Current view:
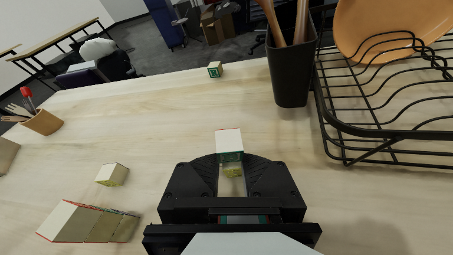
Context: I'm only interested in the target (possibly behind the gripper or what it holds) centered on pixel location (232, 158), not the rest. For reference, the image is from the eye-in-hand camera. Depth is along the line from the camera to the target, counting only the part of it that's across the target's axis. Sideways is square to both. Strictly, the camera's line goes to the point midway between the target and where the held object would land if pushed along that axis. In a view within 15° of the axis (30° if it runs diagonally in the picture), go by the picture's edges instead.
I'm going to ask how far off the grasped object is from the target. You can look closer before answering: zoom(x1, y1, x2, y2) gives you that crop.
zoom(170, 110, 270, 210)
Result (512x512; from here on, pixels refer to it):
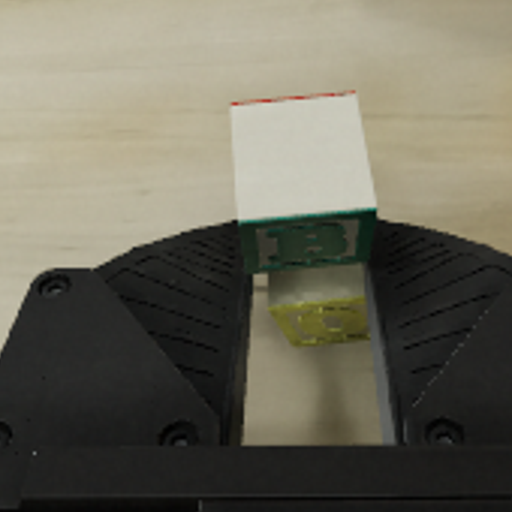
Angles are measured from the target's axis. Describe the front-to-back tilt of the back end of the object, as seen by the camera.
Leaning toward the camera
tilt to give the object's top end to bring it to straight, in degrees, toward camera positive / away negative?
-9.1°
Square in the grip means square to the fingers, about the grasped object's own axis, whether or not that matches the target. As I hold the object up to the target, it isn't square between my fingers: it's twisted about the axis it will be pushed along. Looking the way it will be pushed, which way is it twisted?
Counterclockwise
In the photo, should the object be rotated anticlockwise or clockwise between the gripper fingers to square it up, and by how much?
It should be rotated 5.2° clockwise between the fingers.
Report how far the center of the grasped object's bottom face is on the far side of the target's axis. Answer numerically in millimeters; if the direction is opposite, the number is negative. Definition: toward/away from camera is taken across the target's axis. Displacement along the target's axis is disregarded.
0
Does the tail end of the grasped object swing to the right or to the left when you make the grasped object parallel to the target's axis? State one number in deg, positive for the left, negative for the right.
10.4
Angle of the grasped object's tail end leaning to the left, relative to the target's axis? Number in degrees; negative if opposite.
-10.4
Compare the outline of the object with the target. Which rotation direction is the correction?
Clockwise
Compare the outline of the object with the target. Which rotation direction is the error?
Counterclockwise
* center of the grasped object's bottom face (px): (300, 211)
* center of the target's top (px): (319, 249)
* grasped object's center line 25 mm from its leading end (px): (300, 162)
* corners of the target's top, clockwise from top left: (266, 207), (368, 193), (378, 296), (265, 309)
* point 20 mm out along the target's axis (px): (302, 213)
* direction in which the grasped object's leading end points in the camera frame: [0.02, 0.56, 0.83]
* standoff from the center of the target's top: 20 mm
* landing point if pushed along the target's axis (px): (318, 248)
